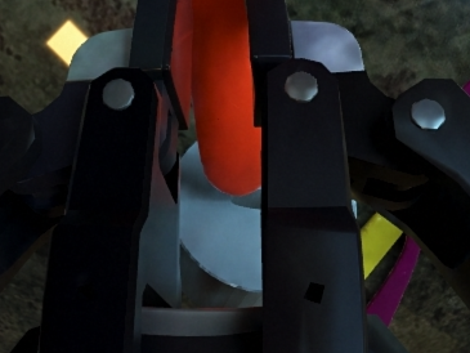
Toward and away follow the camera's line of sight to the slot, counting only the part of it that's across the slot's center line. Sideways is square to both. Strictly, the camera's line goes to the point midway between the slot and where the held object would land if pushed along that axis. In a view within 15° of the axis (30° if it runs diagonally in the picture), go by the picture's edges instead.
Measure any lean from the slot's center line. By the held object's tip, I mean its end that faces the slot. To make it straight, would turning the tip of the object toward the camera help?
No
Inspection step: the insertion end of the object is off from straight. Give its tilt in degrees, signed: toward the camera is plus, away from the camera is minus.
5°
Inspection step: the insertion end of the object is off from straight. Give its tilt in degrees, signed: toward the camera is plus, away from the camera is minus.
5°
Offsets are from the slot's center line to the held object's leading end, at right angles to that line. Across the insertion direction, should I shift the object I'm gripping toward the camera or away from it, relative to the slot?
I should shift it away from the camera.
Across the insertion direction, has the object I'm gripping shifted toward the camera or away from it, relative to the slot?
It has shifted toward the camera.
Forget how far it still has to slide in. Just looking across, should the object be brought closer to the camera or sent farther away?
farther away
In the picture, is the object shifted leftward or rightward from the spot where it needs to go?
It's shifted leftward.
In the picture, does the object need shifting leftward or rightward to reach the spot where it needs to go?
It needs shifting rightward.
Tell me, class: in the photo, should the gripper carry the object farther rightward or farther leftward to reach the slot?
It should carry it farther rightward.
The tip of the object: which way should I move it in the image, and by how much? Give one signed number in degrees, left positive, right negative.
17°
